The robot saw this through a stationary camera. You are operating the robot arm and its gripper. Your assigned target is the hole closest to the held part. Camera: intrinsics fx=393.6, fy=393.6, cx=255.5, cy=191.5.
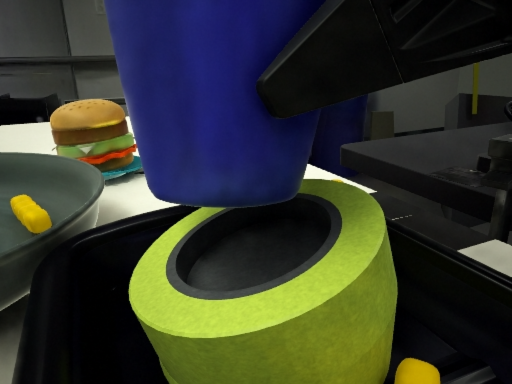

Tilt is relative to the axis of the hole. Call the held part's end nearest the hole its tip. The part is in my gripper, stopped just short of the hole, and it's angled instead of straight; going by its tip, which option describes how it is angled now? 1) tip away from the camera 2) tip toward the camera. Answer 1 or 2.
2
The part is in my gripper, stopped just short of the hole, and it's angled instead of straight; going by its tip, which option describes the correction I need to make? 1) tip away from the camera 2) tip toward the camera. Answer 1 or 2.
1
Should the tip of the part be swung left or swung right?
It should be swung right.
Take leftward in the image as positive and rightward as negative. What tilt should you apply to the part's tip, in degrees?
-20°
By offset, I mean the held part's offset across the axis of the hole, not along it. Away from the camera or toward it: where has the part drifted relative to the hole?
Away from it
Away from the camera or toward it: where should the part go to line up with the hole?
Toward it
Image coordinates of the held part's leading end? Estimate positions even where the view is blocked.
(225, 194)
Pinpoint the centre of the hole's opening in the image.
(251, 236)
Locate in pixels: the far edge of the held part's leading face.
(218, 184)
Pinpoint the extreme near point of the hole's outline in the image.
(269, 281)
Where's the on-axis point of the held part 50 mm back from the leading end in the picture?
(225, 43)
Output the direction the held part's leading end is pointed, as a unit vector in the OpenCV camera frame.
[-0.01, 0.99, 0.17]
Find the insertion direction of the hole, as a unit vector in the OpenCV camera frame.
[0.29, 0.87, 0.39]
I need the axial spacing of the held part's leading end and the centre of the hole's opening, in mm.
16 mm
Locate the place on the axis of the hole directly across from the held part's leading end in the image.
(237, 197)
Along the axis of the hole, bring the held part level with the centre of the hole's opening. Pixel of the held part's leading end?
(239, 233)
